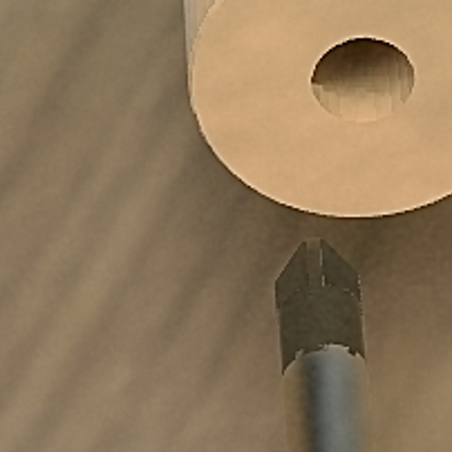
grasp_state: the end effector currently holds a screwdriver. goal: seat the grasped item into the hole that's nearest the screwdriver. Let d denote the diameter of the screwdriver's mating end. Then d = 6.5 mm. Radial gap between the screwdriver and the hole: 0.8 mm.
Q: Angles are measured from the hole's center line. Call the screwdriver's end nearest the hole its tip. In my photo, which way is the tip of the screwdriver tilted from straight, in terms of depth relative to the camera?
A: Toward the camera
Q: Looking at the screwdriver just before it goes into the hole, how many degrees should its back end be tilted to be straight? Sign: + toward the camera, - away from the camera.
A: +10°
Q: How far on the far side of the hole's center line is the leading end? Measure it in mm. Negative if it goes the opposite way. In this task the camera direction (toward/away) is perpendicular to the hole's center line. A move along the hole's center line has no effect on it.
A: 8.3
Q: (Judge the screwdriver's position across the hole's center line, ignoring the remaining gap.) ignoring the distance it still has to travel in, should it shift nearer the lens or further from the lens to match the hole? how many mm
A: nearer the lens, 8.3 mm
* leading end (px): (313, 245)
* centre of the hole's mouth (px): (363, 80)
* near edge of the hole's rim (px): (359, 38)
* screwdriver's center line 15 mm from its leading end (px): (326, 390)
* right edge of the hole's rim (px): (414, 75)
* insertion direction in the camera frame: [-0.05, -0.63, 0.77]
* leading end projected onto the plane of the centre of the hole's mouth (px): (307, 170)
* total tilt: 10 degrees
